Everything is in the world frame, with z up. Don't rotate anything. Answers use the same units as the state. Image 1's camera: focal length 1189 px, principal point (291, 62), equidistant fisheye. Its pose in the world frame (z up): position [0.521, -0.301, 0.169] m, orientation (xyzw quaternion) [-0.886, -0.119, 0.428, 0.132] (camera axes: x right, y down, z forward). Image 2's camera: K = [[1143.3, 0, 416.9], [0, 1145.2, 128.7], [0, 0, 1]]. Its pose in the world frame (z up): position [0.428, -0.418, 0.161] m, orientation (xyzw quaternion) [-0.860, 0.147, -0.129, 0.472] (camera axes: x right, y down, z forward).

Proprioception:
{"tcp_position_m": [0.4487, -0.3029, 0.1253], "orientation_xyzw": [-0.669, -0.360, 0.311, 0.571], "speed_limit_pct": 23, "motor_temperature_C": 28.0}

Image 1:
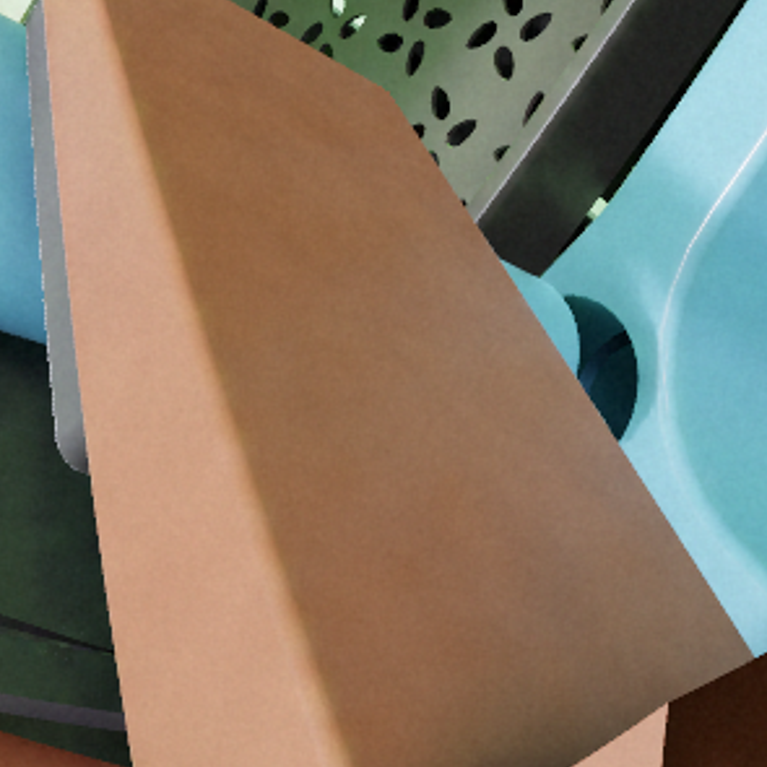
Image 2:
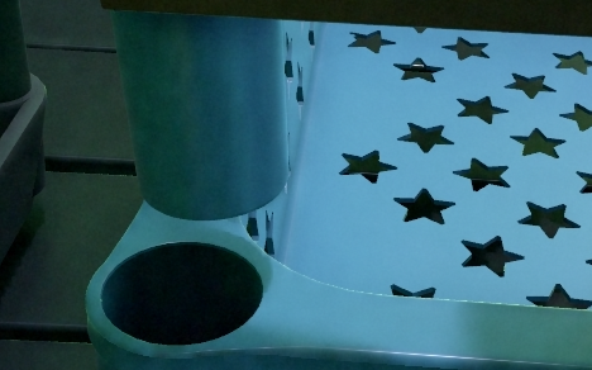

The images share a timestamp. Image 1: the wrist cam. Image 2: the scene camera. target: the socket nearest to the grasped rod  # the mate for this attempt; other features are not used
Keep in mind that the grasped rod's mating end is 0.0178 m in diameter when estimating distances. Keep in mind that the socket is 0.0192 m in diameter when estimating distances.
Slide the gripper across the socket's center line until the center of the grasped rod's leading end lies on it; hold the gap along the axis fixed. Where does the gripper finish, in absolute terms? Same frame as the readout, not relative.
[0.4443, -0.3039, 0.1253]
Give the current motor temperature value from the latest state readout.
28.0 C
